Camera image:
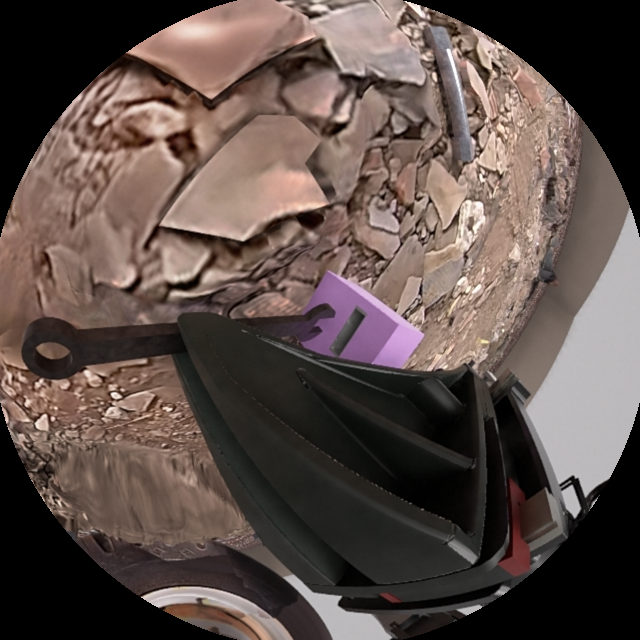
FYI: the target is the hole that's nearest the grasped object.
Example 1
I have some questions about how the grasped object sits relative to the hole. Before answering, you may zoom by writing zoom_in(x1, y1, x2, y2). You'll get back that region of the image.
zoom_in(240, 230, 410, 400)
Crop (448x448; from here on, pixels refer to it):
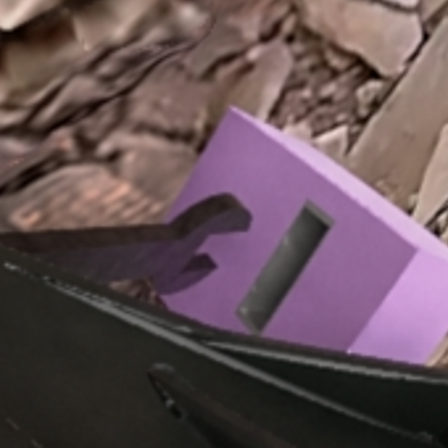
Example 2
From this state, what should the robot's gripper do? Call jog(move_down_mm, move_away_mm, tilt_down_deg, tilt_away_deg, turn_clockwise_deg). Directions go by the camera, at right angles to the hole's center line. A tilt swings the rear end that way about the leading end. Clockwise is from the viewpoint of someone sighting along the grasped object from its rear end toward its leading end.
jog(2.6, -3.0, -12, 15, -11)
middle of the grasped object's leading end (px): (227, 242)
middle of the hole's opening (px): (282, 269)
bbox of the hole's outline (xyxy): [239, 205, 330, 332]
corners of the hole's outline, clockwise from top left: (304, 205), (330, 227), (260, 332), (239, 308)
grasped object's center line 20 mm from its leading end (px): (164, 249)
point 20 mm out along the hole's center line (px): (217, 253)
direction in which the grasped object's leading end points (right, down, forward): [0.56, -0.05, 0.83]
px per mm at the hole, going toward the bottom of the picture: 4.7
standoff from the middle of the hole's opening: 15.2 mm
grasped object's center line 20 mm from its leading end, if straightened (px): (149, 221)
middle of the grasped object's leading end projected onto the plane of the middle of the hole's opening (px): (275, 255)
